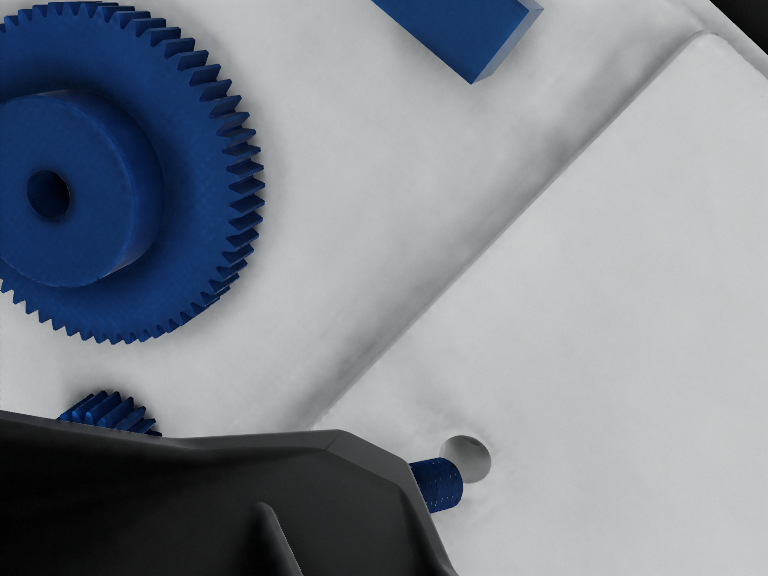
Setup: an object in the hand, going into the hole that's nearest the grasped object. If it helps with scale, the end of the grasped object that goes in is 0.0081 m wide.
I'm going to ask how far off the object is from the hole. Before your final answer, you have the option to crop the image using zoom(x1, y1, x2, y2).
zoom(390, 400, 550, 560)
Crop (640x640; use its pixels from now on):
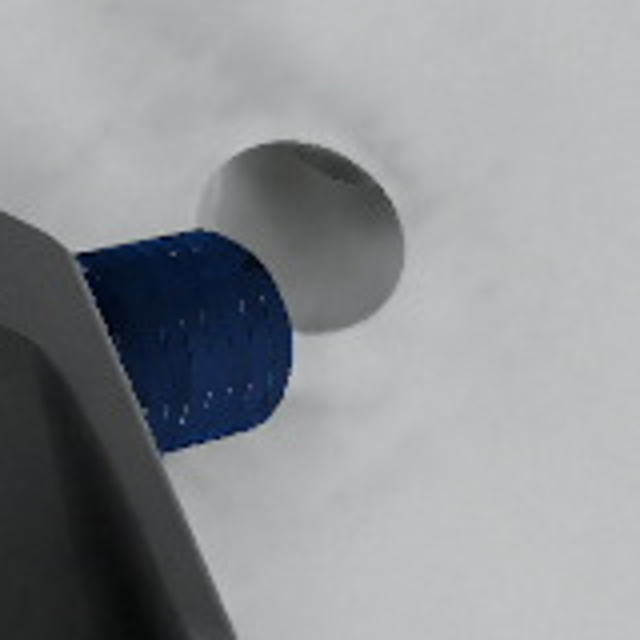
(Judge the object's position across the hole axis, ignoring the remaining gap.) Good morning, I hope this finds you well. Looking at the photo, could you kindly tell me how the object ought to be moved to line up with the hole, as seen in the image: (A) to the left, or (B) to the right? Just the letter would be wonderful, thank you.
B
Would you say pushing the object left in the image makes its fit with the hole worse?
Yes
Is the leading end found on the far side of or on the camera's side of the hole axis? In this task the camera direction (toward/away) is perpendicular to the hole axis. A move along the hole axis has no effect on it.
Camera's side
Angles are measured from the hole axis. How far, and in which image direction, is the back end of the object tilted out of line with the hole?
29° to the left
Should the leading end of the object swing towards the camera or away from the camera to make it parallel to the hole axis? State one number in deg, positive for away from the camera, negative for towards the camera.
-7
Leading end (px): (211, 332)
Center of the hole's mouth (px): (298, 239)
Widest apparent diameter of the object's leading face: 210 px
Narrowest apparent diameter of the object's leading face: 159 px
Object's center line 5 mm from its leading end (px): (132, 350)
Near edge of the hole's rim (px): (335, 155)
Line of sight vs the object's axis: 39°
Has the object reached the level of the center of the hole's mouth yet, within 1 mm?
No
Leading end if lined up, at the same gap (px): (240, 372)
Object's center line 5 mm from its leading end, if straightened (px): (181, 397)
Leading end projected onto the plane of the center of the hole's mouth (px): (271, 201)
